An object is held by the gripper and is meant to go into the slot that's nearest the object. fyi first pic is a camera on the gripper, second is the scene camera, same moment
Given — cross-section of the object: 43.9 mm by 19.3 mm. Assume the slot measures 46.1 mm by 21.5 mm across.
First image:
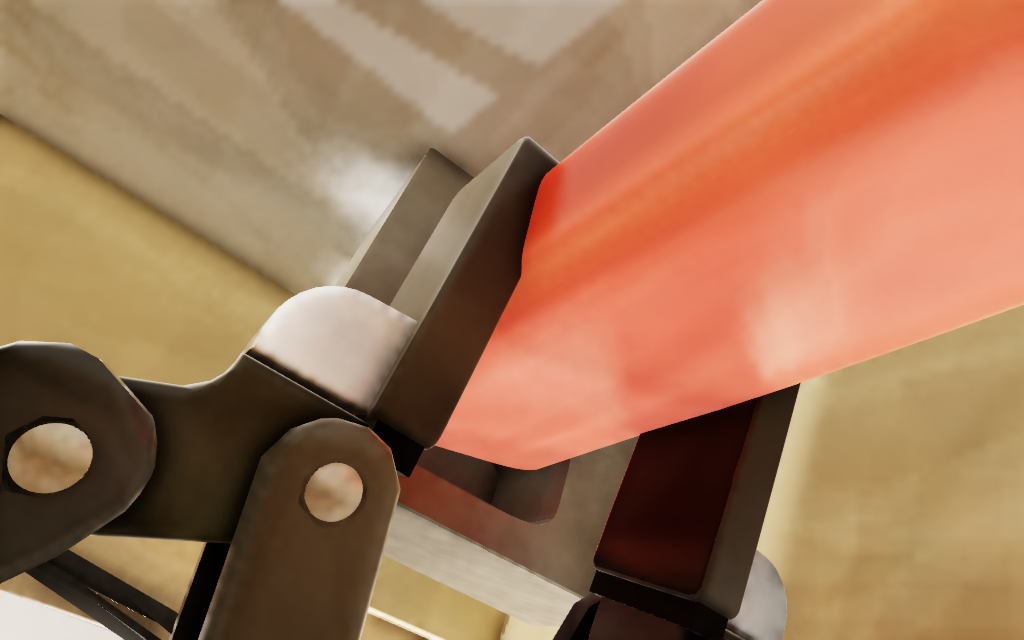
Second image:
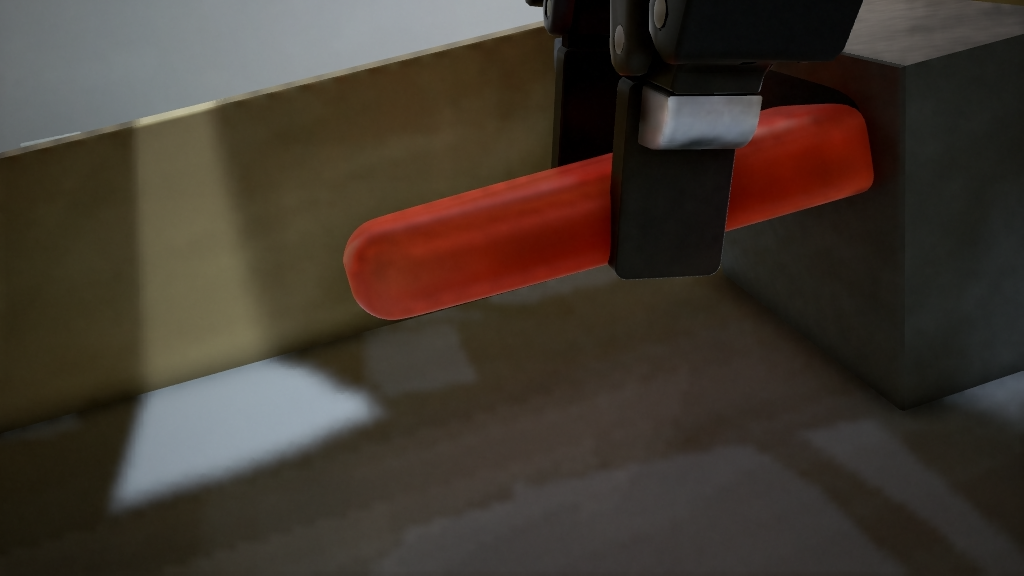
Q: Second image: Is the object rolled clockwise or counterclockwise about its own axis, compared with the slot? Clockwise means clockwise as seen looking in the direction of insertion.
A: counterclockwise
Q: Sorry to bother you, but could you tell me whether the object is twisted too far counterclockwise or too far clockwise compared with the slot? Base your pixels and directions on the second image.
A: Counterclockwise
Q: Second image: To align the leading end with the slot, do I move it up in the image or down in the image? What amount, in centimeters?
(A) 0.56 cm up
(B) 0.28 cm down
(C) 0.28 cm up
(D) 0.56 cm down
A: A
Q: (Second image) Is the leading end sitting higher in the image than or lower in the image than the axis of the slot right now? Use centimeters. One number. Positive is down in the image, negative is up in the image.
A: 0.56
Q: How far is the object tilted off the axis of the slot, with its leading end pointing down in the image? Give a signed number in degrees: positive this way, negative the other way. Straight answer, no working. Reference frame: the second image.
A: 0
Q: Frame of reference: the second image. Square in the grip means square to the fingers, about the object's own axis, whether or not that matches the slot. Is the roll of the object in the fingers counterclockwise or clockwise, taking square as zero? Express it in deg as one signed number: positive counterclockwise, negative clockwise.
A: 12
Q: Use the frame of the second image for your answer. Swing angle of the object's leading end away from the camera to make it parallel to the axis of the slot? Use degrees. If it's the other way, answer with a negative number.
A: 0
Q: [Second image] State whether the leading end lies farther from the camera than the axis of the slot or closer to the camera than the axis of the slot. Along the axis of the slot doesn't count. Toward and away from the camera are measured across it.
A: closer
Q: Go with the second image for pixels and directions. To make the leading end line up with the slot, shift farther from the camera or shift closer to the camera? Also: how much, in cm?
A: 0.35 cm farther
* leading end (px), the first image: (458, 403)
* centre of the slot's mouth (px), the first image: (473, 434)
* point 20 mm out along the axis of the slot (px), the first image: (530, 408)
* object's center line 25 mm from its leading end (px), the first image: (530, 364)
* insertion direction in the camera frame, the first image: [-0.53, 0.37, 0.76]
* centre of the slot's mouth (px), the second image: (801, 124)
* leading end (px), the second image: (814, 147)
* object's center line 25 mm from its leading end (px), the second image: (711, 176)
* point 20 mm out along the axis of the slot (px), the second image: (720, 147)
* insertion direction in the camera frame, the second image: [0.95, -0.28, 0.14]
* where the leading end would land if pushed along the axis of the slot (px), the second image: (815, 146)
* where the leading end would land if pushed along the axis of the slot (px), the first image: (458, 403)
